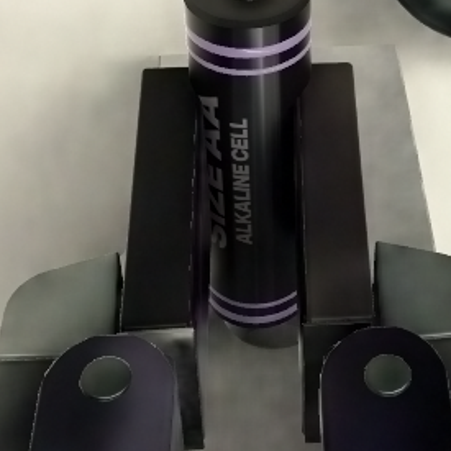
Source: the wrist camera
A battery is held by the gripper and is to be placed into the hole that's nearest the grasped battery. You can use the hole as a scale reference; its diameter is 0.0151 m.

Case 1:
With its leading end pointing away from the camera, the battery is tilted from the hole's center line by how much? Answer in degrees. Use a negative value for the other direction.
-6

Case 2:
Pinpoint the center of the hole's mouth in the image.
(276, 301)

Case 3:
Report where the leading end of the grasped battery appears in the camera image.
(259, 290)

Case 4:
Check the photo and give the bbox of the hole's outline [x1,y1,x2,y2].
[220, 257, 331, 349]

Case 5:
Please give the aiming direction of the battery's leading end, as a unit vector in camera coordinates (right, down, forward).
[-0.04, 0.81, 0.58]

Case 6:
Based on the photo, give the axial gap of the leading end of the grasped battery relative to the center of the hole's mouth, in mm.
2.6 mm

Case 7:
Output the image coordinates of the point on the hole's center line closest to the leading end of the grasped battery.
(276, 290)

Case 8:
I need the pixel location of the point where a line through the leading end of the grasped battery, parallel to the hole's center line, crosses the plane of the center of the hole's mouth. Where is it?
(259, 301)
